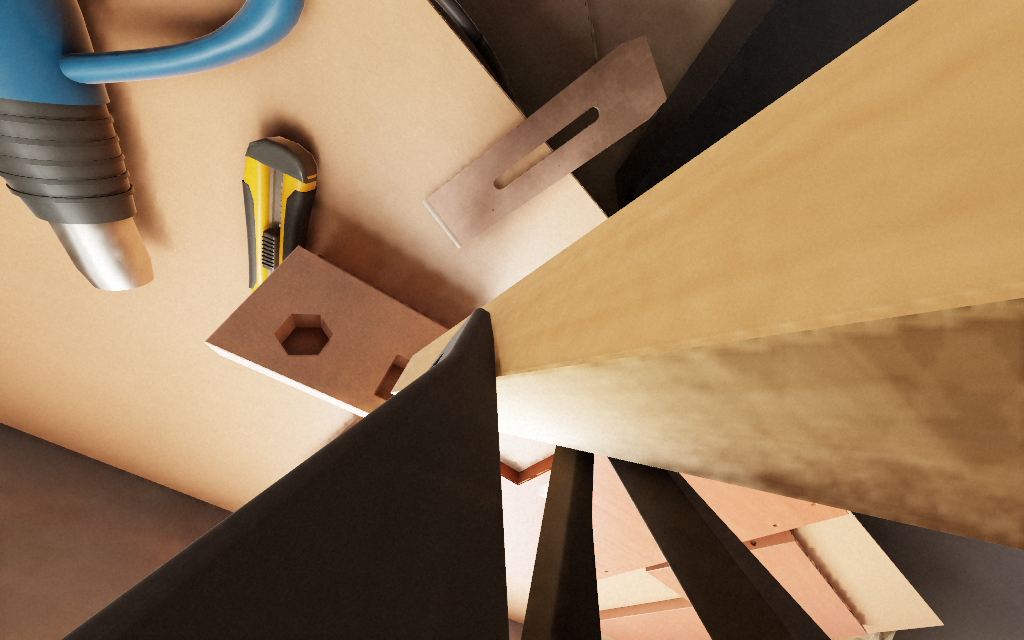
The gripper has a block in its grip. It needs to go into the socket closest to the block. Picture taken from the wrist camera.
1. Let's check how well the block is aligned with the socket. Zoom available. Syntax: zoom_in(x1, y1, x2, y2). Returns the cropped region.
zoom_in(310, 260, 560, 510)
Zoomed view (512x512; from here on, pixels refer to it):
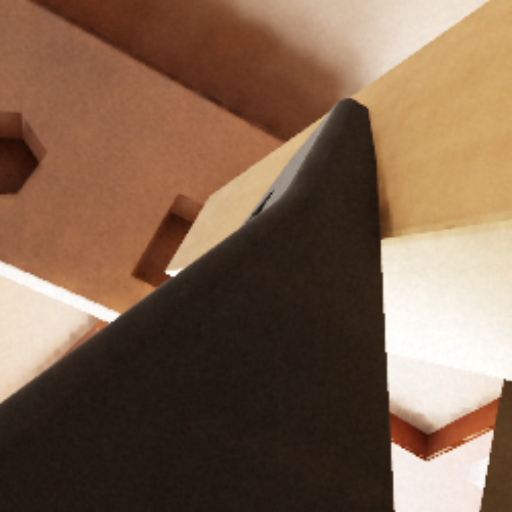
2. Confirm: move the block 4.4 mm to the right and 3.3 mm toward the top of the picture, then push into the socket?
No. That move goes the wrong way. Swing the block's back end 7° toward the top of the picture, pivoting on its leading end. Shift the block 4.4 mm to the left and 3.3 mm toward the top of the picture. Then slide it straight in.
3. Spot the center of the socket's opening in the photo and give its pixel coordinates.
(213,260)
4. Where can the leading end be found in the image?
(242,261)
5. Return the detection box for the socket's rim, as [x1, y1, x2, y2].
[129, 192, 286, 330]
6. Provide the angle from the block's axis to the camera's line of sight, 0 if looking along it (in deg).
12°
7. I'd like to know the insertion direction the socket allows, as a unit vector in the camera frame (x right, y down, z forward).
[-0.48, 0.33, 0.82]
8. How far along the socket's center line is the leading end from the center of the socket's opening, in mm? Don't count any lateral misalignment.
Unclear when looking along the axis: about 5 to 30 mm. A look from the side would help.
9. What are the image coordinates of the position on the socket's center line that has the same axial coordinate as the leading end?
(230,249)
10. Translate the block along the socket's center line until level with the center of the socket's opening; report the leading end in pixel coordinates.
(225,271)
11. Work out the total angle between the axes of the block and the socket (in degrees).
7°
